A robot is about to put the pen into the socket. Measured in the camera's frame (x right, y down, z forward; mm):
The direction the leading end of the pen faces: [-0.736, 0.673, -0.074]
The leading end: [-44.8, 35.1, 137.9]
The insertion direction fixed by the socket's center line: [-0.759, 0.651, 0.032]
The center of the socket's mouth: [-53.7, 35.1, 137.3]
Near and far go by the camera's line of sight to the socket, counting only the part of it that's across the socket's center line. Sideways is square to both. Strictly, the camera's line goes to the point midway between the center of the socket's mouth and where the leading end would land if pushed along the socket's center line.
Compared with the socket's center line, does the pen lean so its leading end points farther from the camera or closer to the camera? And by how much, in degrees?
6.1 degrees closer

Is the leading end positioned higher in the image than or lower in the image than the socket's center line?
lower

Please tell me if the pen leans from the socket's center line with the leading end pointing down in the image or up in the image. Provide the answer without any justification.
down

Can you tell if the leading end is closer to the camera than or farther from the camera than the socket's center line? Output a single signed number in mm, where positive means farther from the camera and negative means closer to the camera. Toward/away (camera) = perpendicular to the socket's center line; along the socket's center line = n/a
0.6
